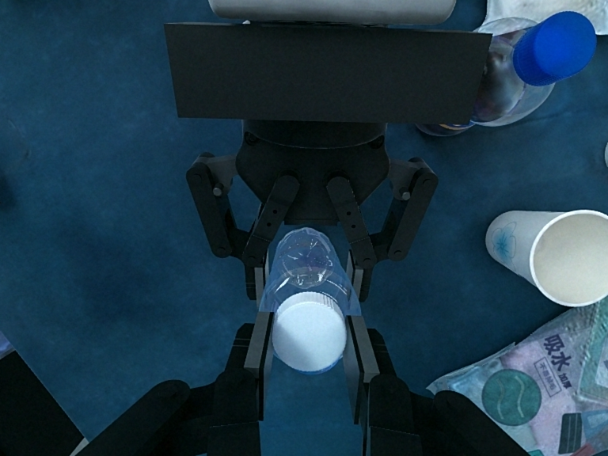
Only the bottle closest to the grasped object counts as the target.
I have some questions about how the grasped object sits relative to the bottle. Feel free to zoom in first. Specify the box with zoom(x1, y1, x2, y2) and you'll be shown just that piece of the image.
zoom(220, 220, 410, 410)
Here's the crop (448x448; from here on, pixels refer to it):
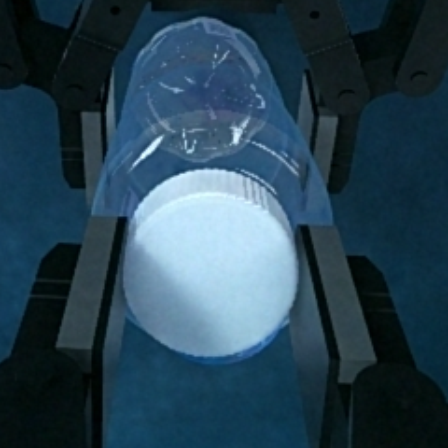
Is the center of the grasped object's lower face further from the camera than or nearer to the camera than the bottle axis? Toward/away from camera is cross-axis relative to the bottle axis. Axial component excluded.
nearer
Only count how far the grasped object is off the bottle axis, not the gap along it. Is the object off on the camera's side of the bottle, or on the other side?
the camera's side
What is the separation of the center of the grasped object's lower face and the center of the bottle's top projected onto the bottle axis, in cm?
0.23
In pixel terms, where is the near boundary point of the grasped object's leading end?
[203, 168]
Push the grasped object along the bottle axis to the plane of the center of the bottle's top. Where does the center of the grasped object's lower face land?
[209, 243]
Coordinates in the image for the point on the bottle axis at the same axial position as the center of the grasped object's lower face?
[217, 305]
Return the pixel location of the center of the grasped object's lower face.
[209, 248]
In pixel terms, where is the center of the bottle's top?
[217, 299]
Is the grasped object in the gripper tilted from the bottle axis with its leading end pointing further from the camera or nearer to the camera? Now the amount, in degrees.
1 degree nearer
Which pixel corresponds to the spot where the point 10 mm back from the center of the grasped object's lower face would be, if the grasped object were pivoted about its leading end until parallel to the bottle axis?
[211, 272]
